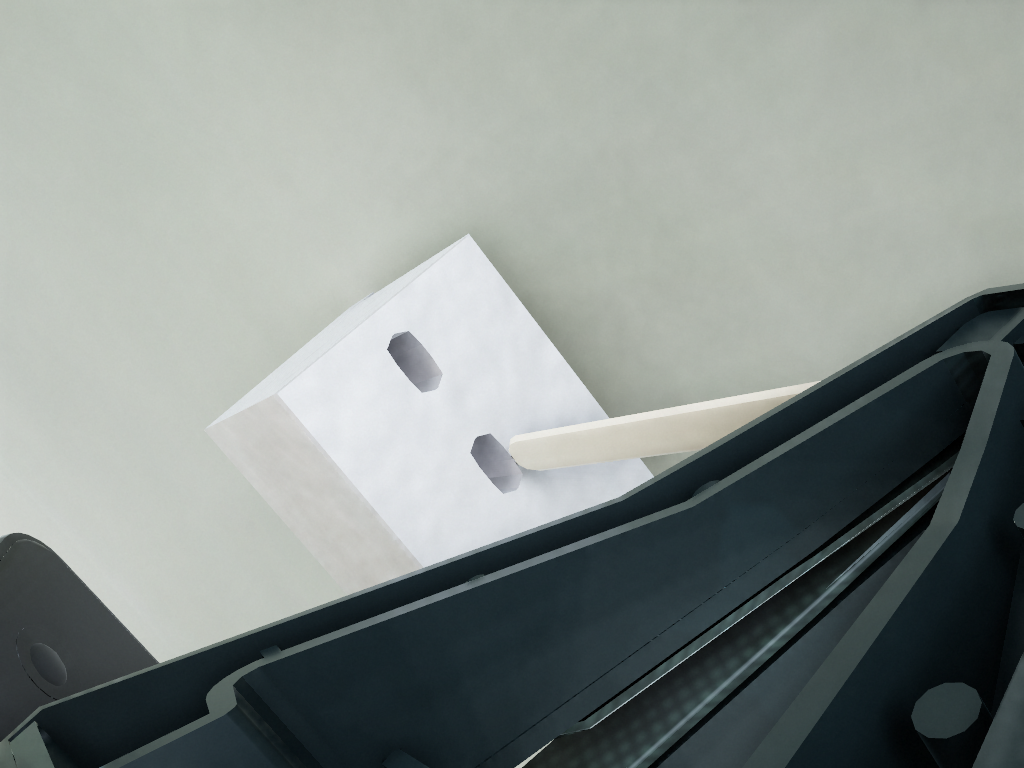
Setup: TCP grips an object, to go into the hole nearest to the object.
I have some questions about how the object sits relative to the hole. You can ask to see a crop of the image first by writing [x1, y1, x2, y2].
[430, 290, 740, 600]
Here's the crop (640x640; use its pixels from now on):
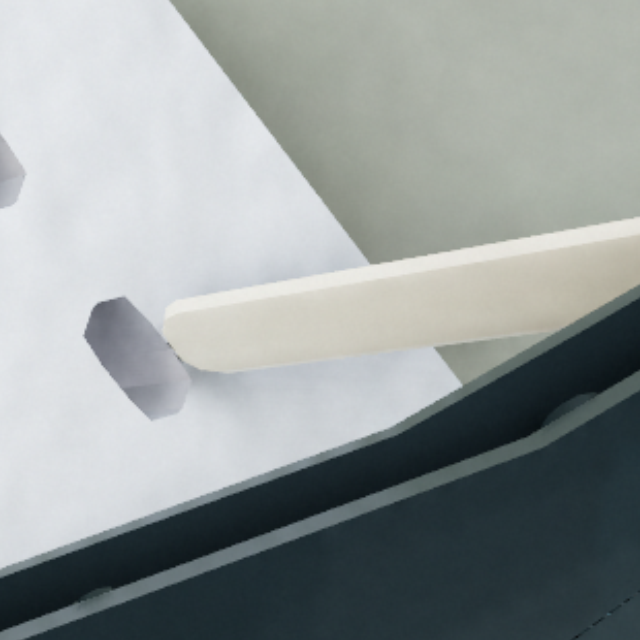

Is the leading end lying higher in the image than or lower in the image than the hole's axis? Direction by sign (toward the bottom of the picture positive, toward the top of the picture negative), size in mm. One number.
-0.7

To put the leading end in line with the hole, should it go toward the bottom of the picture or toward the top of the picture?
Down

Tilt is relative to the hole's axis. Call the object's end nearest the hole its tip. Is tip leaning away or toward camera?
toward

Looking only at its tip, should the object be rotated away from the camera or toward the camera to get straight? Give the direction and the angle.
Away from the camera, 11°

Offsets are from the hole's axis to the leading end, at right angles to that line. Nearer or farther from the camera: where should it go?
nearer

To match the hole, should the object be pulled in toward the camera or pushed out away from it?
Pulled in

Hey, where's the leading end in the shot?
[173, 341]

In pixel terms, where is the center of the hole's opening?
[138, 358]

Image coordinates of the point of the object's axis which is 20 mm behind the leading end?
[390, 306]

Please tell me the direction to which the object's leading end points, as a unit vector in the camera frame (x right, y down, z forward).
[-0.61, 0.15, 0.77]

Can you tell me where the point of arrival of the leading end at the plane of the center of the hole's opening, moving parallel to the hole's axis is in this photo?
[161, 343]

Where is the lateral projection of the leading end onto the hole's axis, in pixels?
[150, 356]
